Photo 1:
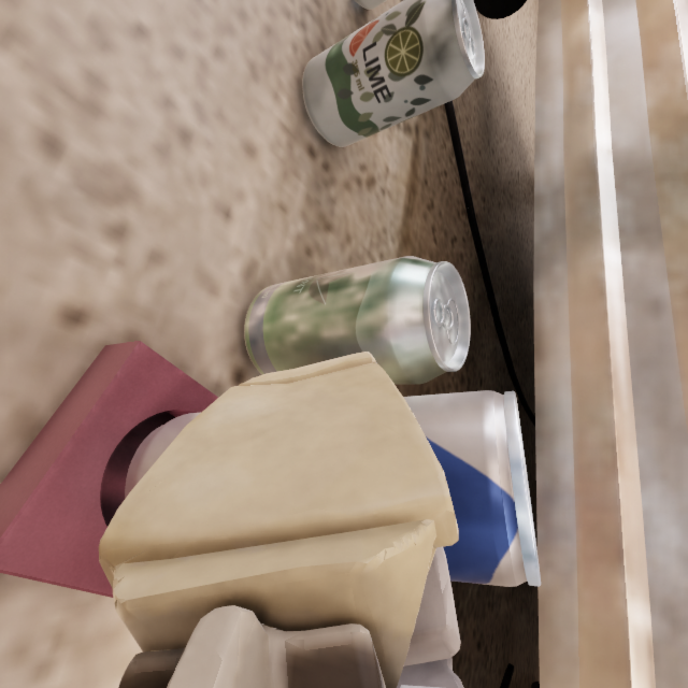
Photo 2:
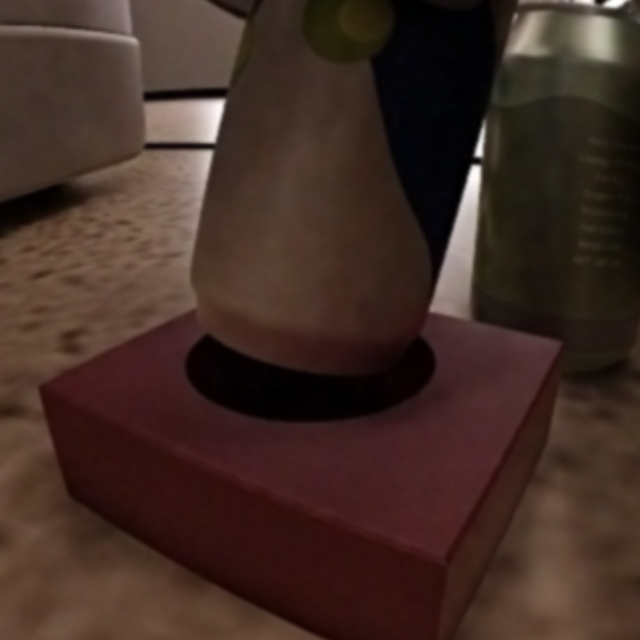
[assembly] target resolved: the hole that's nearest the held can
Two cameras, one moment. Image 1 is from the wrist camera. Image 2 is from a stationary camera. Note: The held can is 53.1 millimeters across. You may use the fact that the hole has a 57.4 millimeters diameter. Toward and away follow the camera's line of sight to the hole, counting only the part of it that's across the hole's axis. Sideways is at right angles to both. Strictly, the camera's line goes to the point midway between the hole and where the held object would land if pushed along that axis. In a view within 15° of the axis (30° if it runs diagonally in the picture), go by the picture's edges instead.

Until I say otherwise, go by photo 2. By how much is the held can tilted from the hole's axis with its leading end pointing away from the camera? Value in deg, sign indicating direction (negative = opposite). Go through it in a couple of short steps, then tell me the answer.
If it were straight, the held can would be seen about 66° from end-on
It's seen about 71° from end-on
Its back end leans 71 - 66 = 5° away from the camera, so its leading end points toward the camera
Answer: -5
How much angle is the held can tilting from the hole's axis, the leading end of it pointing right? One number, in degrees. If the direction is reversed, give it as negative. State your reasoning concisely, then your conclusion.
Leading end at (299, 331)
50 mm back along its center line: (354, 111)
If it were straight, that would be at (300, 104)
The difference has a component of 54.8 px right
At about 4.88 px/mm, that's 54.8 / 4.88 = 11.2 mm
Its back end leans asin(11.2 / 50) = 13° that way, so its leading end points left
Answer: -13
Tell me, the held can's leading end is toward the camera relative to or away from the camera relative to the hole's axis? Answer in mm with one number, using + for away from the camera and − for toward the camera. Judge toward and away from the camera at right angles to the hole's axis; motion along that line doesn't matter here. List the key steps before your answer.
Photo 2: leading end at (299, 331), hole at (310, 354)
Photo 1: leading end at (174, 479), hole at (172, 477)
Let g be the gap along the axis, d the offset away from photo 2's camera, and s the offset to the right in photo 2
s ≈ -2.3 mm
In photo 2 it looks 5.1 mm out along the axis: 0.9 g + 0.44 d = 5.1
In photo 1 it looks 0.4 mm across the axis (down is positive): -0.91 d - 0.41 s = 0.4
Solving: g = 5.4 mm, d = 0.6 mm
Answer: 0.6
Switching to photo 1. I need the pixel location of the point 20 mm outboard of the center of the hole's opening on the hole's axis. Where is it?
(200, 484)
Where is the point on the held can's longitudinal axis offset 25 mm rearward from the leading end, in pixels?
(223, 479)
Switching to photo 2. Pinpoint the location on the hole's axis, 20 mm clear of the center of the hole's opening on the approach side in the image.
(309, 270)
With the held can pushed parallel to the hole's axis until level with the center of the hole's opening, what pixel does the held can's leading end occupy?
(300, 353)
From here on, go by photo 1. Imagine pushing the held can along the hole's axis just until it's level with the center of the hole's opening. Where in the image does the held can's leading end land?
(167, 477)
